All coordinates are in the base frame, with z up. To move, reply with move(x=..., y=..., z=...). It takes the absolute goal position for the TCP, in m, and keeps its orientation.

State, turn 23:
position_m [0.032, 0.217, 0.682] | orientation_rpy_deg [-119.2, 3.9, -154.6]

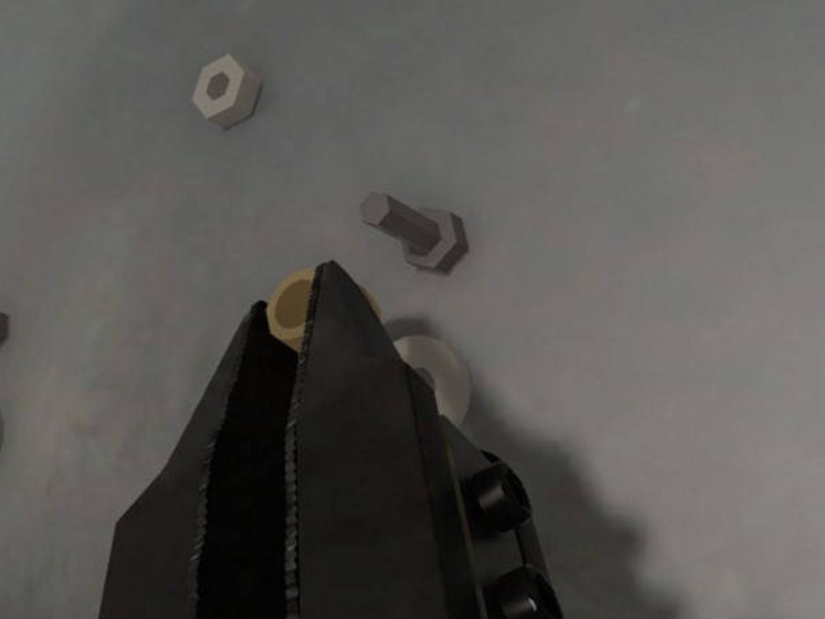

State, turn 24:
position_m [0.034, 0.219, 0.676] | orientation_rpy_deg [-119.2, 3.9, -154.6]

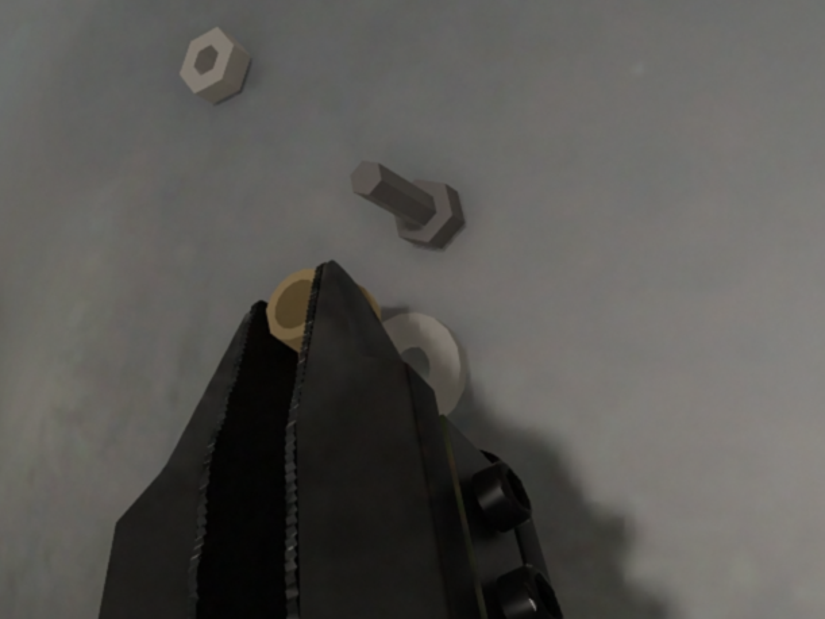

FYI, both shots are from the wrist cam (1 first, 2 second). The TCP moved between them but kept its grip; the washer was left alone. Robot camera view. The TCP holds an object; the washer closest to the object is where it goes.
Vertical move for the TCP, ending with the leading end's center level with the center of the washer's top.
move(x=0.034, y=0.219, z=0.665)
